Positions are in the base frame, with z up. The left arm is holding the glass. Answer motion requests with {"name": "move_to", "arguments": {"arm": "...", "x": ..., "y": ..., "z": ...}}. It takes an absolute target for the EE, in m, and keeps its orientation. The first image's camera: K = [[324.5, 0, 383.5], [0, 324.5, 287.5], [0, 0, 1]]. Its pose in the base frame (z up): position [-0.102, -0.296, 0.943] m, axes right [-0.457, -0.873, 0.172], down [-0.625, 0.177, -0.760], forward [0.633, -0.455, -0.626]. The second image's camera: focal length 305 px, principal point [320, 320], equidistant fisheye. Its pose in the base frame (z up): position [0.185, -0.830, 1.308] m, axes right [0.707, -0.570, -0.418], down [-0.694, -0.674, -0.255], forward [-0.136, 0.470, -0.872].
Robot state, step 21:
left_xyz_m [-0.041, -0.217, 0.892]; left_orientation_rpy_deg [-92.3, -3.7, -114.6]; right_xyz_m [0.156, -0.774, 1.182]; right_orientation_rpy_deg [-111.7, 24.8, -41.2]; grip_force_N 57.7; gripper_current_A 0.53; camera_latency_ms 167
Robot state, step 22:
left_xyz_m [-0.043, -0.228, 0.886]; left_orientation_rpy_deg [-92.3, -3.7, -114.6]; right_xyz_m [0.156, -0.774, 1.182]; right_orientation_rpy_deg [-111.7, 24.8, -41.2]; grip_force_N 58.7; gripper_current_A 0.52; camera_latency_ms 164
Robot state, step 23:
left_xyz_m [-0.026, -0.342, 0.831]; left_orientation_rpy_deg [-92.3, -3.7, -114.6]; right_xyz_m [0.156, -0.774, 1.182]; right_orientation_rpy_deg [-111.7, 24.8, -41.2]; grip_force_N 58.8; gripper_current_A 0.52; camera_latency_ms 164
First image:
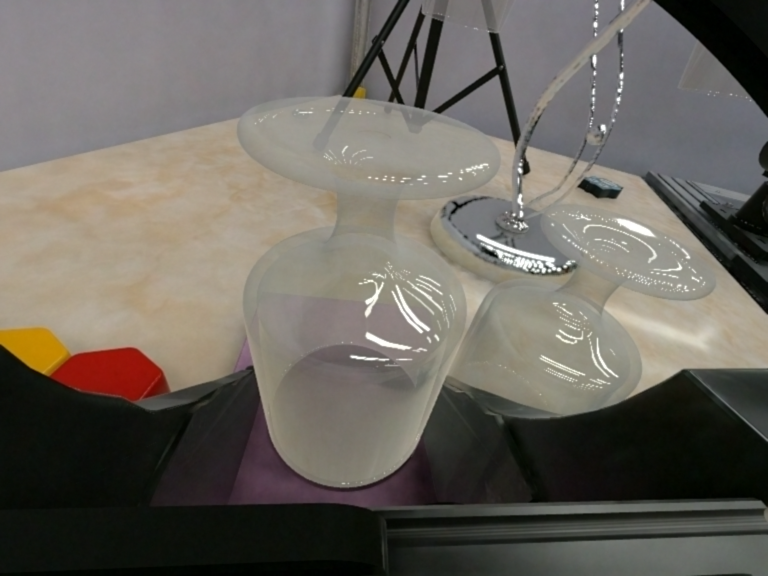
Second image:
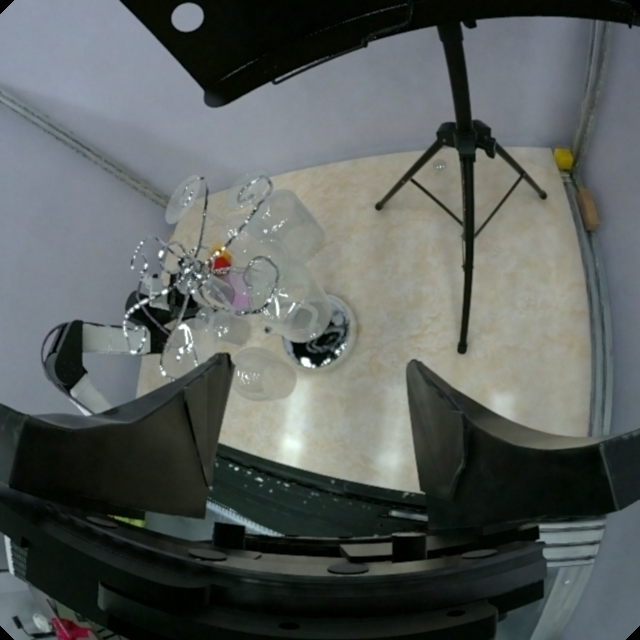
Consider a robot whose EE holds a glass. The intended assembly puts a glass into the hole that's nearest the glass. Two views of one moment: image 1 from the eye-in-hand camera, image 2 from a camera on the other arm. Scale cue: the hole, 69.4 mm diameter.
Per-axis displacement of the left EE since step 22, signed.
[0.017, -0.114, -0.055]

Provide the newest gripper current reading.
0.52 A
